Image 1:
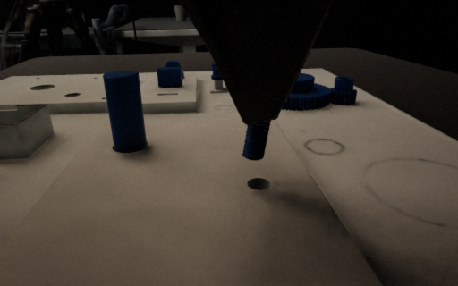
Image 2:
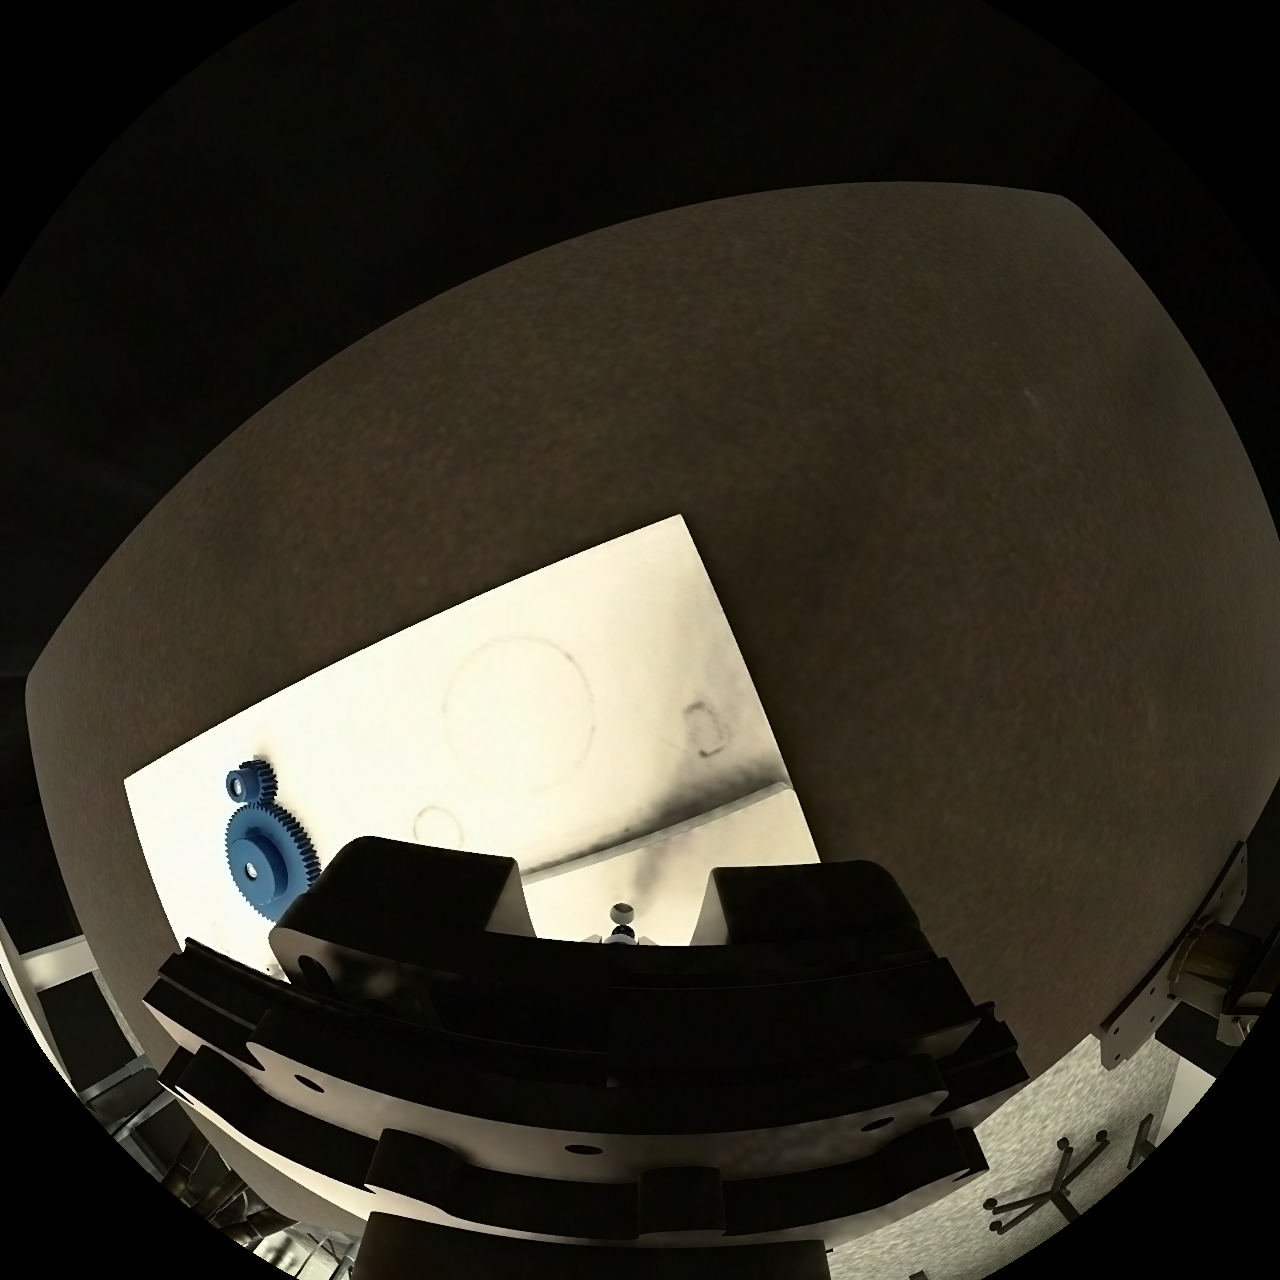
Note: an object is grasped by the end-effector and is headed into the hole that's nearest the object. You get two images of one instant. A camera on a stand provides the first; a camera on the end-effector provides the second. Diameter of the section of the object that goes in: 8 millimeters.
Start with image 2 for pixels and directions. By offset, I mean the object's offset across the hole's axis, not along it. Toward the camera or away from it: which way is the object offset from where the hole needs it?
Away
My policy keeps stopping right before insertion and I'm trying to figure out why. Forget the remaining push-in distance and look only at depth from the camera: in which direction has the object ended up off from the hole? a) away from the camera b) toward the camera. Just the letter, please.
a
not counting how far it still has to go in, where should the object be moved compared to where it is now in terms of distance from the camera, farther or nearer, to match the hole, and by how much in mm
nearer, 2.2 mm
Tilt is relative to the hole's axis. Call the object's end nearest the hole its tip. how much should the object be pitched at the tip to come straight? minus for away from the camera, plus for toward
+9°
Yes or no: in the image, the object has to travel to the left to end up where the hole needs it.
Yes
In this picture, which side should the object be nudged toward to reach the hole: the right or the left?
It should be nudged toward the left.
